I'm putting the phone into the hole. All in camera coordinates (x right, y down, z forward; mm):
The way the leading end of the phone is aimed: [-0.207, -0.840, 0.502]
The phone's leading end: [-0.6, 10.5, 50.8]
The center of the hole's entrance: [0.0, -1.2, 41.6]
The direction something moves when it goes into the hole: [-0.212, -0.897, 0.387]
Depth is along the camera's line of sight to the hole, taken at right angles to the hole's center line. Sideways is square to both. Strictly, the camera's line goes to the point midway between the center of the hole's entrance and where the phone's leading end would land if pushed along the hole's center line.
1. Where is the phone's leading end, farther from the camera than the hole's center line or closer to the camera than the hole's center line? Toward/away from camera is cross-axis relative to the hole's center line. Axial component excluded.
farther
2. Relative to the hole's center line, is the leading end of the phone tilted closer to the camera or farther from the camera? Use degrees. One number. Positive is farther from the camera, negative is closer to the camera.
7
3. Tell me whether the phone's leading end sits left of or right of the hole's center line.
left
